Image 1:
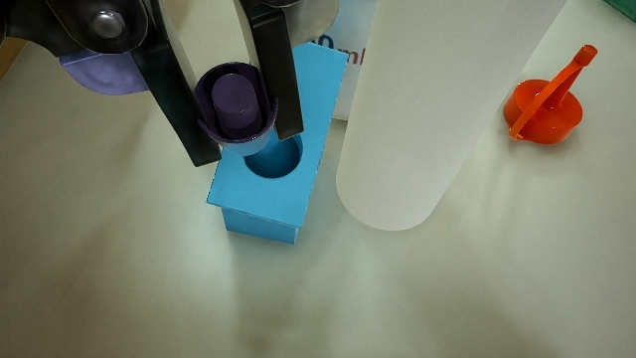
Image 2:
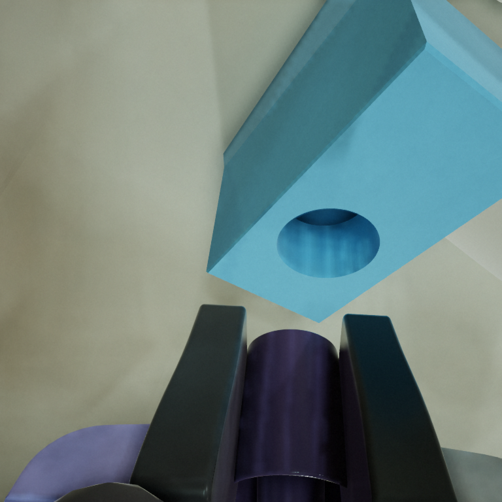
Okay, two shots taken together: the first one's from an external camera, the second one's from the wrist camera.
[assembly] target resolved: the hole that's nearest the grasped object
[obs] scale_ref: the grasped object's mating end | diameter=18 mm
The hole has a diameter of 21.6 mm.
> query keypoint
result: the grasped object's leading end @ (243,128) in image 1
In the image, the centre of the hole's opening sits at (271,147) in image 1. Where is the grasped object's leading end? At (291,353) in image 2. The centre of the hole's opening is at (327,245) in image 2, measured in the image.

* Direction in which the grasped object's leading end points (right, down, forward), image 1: [-0.10, 0.14, 0.98]
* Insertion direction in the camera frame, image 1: [-0.11, 0.11, 0.99]
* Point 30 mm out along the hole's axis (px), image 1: (271,127)
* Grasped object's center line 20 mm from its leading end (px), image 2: (290,476)
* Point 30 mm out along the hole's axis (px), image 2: (333,375)

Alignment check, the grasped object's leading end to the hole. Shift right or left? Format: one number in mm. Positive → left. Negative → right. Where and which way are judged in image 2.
-7

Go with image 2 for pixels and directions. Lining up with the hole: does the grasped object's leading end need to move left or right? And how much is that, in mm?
Right, 7 mm

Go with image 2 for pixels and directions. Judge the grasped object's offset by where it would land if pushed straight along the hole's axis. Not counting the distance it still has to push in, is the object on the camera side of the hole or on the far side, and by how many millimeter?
On the camera side, 3 mm.
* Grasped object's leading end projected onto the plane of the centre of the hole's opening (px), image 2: (293,237)
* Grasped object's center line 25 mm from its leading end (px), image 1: (234,98)
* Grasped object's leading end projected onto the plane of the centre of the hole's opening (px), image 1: (249,147)
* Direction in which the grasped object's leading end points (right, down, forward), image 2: [0.07, -0.72, 0.69]

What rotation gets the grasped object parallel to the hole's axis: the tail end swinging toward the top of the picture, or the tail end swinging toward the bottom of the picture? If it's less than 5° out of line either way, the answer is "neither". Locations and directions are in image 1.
neither

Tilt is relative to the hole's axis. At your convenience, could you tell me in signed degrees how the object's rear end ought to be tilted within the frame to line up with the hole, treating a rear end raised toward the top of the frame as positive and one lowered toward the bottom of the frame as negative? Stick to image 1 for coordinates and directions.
-2°
